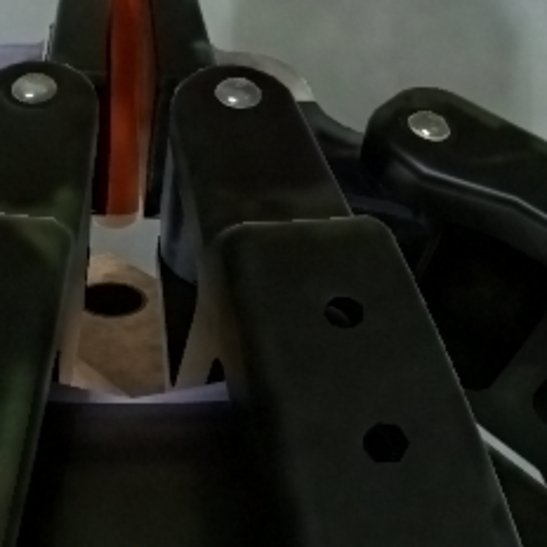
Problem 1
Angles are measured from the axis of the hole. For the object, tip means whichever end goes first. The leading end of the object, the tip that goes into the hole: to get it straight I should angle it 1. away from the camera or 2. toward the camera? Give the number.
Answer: 1
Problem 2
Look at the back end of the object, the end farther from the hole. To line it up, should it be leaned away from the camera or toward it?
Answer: Toward it
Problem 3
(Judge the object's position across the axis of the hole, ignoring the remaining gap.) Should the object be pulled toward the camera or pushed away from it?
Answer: pushed
